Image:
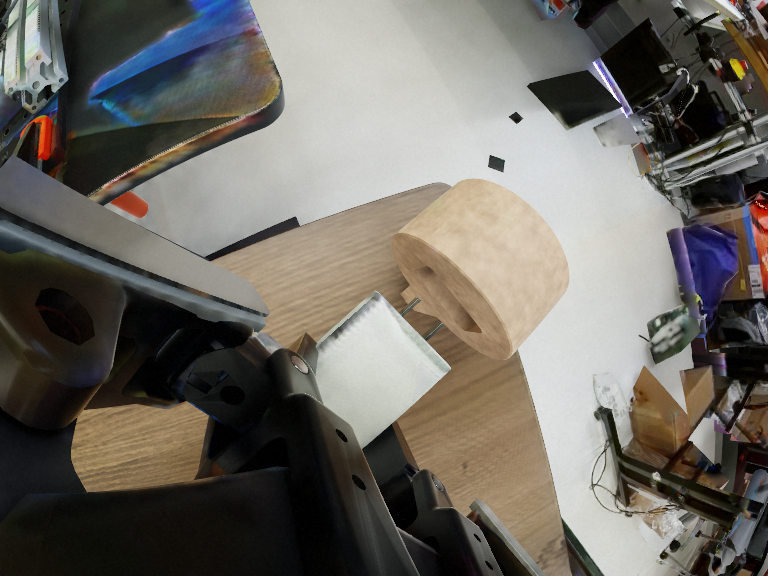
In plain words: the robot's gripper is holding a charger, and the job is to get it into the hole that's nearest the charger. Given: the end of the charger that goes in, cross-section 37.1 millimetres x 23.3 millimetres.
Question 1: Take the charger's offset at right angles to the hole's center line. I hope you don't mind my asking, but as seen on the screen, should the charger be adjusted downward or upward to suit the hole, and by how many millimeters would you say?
Downward, 2 mm
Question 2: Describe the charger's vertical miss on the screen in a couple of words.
Too far up
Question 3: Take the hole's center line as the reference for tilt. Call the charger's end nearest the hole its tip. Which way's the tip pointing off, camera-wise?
Toward the camera.
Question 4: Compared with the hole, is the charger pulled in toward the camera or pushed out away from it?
Pulled in
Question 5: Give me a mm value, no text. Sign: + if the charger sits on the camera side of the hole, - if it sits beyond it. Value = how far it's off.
25
